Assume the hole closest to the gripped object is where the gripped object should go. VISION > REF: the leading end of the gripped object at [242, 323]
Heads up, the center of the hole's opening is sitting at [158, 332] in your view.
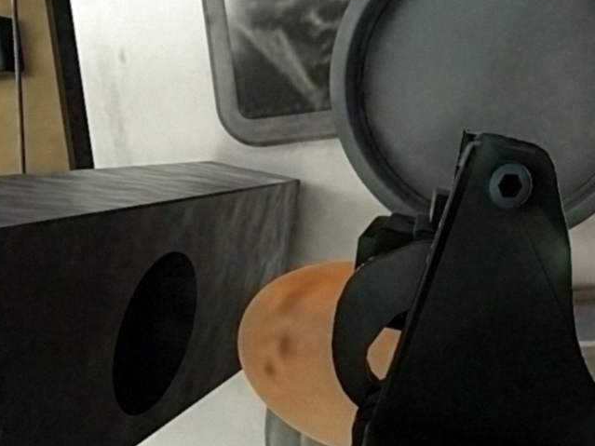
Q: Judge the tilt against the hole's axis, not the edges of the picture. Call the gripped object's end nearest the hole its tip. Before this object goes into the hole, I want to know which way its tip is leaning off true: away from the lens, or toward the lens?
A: Toward the lens
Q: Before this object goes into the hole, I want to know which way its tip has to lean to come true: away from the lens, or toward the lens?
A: Away from the lens
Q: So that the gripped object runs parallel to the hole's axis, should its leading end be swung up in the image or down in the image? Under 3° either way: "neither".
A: neither
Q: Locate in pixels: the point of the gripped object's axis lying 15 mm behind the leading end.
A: [314, 342]
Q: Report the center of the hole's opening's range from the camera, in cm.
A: 16.6 cm
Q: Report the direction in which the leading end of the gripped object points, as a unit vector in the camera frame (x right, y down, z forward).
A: [-0.97, -0.24, 0.08]
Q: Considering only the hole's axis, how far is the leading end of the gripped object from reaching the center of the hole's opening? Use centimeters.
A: 1.7 cm
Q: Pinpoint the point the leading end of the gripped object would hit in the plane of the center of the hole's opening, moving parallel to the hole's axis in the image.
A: [166, 305]
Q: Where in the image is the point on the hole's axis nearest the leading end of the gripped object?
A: [234, 351]
